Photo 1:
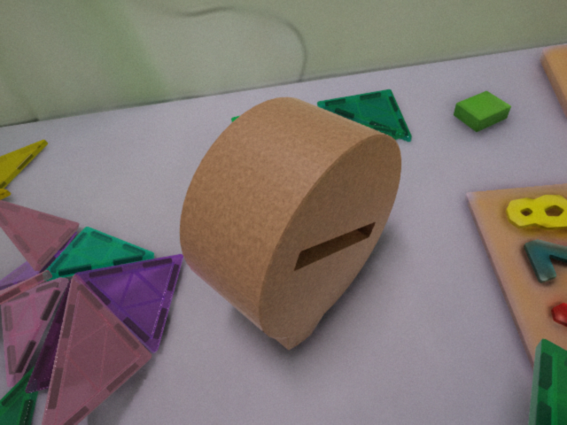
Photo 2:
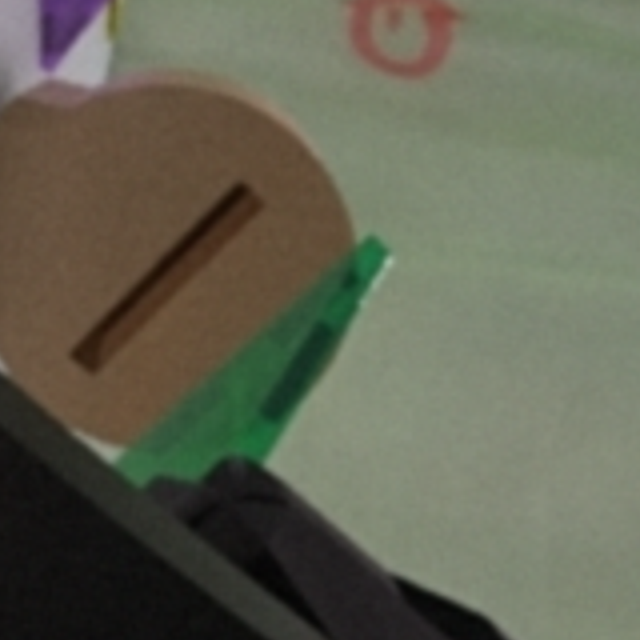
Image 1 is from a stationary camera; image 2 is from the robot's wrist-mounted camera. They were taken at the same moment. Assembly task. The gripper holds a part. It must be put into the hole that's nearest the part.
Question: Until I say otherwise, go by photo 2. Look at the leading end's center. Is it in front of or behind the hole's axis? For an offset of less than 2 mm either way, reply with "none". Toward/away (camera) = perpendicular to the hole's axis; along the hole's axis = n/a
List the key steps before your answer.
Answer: Photo 2: leading end at (243, 362), hole at (163, 281)
Photo 1: leading end at (534, 387), hole at (340, 243)
Let g be the gap along the axis, d the offset away from photo 2's camera, and s the offset to the right in photo 2
s ≈ 19.9 mm
In photo 2 it looks 13.0 mm out along the axis: 0.32 g + 0.94 d - 0.11 s = 13.0
In photo 1 it looks 80.9 mm out along the axis: 0.94 g + 0.13 d - 0.32 s = 80.9
Solving: g = 95.1 mm, d = -16.2 mm
=> in front
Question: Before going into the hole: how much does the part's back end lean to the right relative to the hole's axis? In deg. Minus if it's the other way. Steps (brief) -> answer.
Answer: Leading end at (243, 362)
30 mm back along its center line: (242, 442)
If it were straight, that would be at (249, 435)
The difference has a component of 6.7 px to the left
At about 6.07 px/mm, that's 6.7 / 6.07 = 1.1 mm
Its back end leans asin(1.1 / 30) = 2° that way, so its leading end points to the right
=> -2
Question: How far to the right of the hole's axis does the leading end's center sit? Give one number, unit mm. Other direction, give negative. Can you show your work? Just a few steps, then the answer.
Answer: Leading end at (243, 362), hole at (163, 281)
Gap along the axis ≈ 95.5 mm
Pushed straight in, it lands at (232, 232)
Its miss has a component of 67.0 px to the right
Scale that way ≈ 3.37 px/mm
Offset = 67.0 / 3.37 = 19.9 mm
=> 19.9
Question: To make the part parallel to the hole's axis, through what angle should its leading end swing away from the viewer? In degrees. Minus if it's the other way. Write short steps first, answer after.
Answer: Leading end at (243, 362)
30 mm back along its center line: (242, 442)
If it were straight, that would be at (249, 435)
The difference has a component of 6.7 px away from the viewer
At about 5.35 px/mm, that's 6.7 / 5.35 = 1.3 mm
Its back end leans asin(1.3 / 30) = 2° that way, so its leading end points toward the viewer
=> 2
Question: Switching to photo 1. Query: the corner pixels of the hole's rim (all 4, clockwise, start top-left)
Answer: (300, 251), (375, 221), (369, 237), (293, 271)
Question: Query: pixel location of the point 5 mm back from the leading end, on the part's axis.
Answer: (550, 397)
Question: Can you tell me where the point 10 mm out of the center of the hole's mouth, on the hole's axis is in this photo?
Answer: (356, 252)
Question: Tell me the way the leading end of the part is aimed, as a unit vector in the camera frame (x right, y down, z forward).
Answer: [-0.77, -0.45, 0.46]
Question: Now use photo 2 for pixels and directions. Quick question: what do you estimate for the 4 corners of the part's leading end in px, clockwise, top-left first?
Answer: (114, 459), (369, 233), (388, 253), (133, 475)
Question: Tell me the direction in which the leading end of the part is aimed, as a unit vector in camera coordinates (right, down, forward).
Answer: [0.01, -0.43, 0.90]
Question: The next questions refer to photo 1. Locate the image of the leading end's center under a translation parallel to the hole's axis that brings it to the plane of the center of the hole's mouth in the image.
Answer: (315, 247)
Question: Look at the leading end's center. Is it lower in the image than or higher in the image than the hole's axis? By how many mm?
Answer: lower, 8.0 mm
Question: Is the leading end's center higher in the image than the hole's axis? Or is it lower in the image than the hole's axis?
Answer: lower
